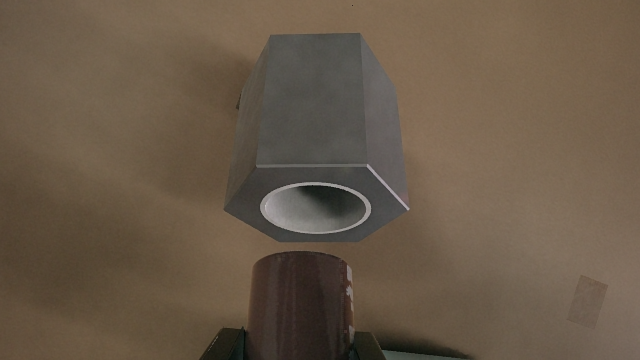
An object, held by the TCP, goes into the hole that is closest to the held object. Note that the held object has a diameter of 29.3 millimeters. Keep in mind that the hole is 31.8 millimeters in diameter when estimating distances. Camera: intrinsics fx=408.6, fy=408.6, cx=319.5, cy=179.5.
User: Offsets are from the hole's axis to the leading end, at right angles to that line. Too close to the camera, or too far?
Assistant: Too far.

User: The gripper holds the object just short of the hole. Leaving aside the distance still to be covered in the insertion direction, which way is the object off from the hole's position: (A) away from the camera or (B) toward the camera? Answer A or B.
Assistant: A

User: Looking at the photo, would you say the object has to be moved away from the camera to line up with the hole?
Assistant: No

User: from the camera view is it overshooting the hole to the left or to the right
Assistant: to the left
